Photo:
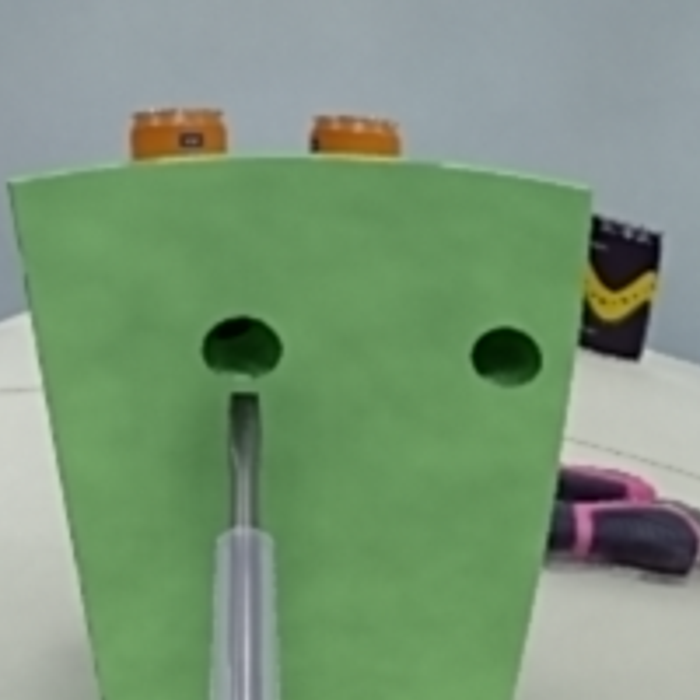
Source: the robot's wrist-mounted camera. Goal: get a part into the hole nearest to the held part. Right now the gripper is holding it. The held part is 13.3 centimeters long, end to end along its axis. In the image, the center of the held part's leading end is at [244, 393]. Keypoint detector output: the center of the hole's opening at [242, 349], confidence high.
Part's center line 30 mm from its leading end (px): [245, 599]
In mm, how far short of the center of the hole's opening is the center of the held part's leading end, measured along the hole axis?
Hard to tell when looking along the axis: about 0 to 8 mm. A look from the side would settle it.
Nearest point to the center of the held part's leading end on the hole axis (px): [243, 352]
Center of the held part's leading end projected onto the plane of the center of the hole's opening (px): [242, 390]
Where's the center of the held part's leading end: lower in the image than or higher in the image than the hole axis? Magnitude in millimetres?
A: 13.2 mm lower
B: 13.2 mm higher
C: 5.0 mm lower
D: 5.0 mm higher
C
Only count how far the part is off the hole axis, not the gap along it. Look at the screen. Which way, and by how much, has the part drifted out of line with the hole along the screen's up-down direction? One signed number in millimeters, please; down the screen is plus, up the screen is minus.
+5.0 mm
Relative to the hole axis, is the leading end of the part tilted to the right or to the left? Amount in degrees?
Right, 4 degrees
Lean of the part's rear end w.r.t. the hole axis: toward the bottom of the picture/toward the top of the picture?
Down
